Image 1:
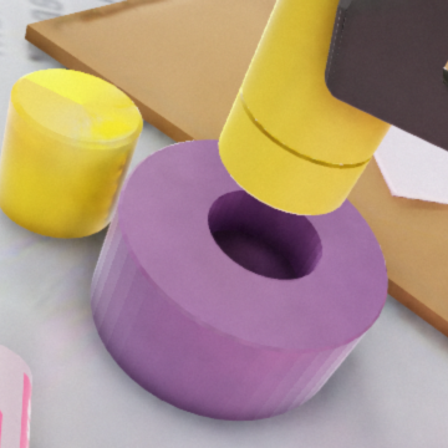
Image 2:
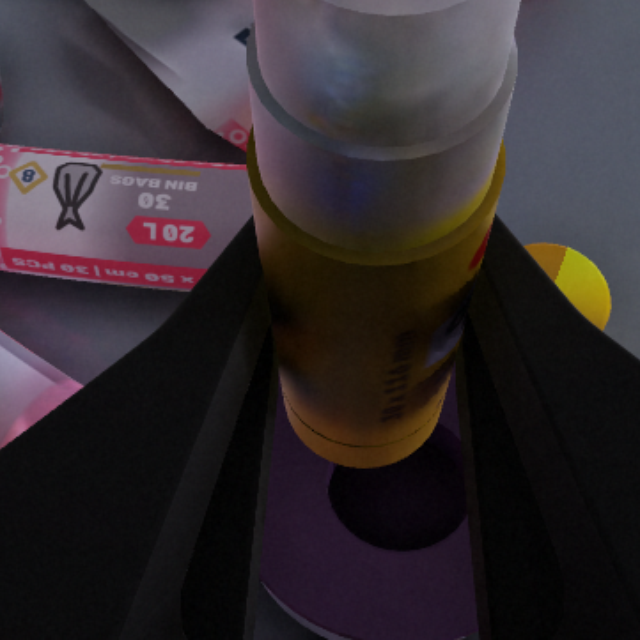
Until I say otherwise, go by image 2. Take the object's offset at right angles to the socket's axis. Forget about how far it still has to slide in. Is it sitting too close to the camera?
No
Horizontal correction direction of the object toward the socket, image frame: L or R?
R
